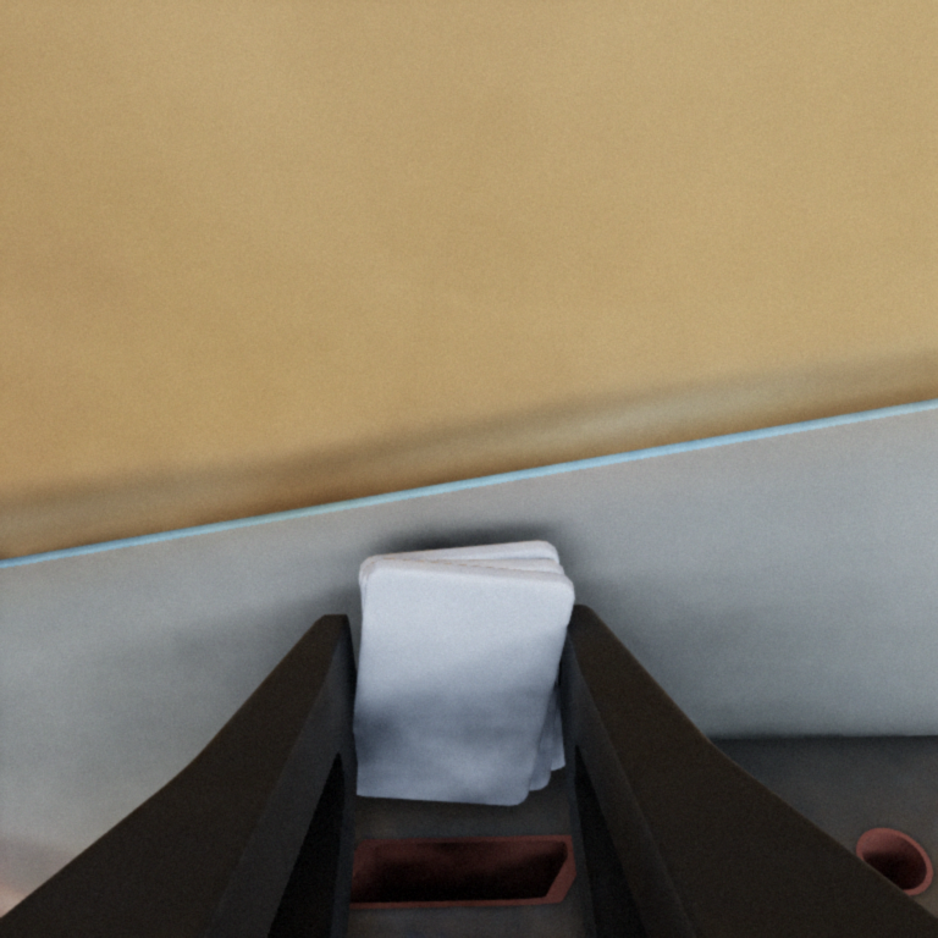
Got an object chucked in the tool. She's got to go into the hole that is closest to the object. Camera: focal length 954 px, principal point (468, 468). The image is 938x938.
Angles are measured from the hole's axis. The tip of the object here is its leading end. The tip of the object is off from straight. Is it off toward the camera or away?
toward
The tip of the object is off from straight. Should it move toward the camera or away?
away
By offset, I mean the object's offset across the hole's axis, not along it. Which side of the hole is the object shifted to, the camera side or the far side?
The far side, 5.9 mm.
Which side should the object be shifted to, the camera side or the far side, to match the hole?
The camera side, 5.9 mm.
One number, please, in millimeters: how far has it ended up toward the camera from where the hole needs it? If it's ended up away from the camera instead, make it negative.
-5.9 mm
